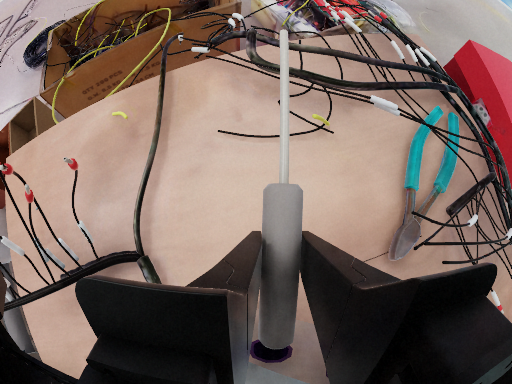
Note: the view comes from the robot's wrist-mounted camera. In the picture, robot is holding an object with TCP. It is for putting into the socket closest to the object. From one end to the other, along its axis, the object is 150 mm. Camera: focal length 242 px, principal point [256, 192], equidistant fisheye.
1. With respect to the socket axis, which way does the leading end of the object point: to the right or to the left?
right
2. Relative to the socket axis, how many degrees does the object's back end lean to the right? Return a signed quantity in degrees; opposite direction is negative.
-2
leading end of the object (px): [275, 342]
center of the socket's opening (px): [270, 349]
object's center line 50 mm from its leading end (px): [281, 240]
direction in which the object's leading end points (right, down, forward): [-0.03, 1.00, -0.02]
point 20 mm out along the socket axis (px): [273, 315]
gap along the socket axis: 6.5 mm
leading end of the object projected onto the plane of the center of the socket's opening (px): [274, 352]
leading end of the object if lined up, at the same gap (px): [271, 339]
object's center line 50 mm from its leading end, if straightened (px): [285, 240]
